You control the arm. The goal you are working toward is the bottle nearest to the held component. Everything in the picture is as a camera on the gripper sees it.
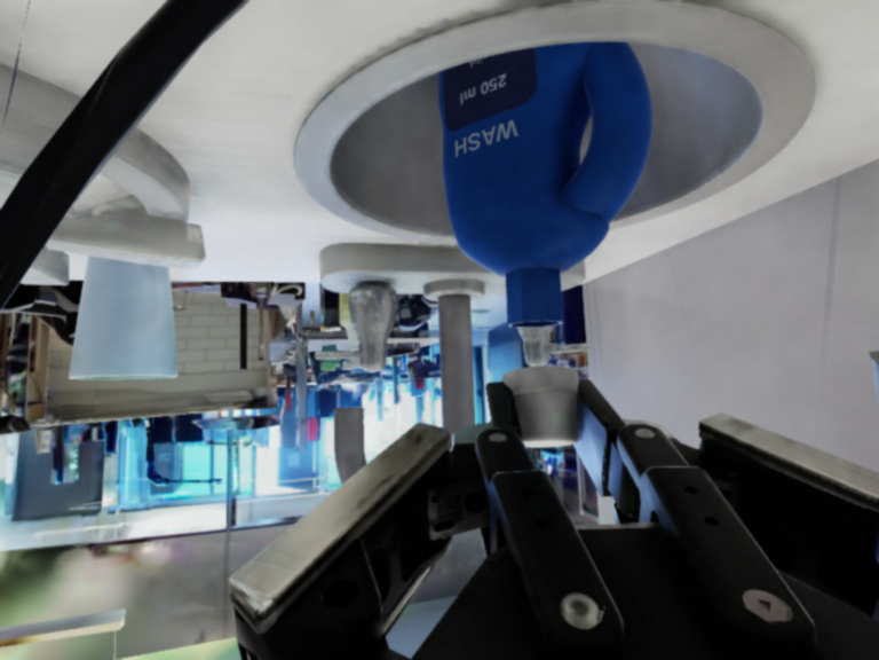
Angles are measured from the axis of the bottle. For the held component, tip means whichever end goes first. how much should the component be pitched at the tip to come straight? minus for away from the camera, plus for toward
+13°
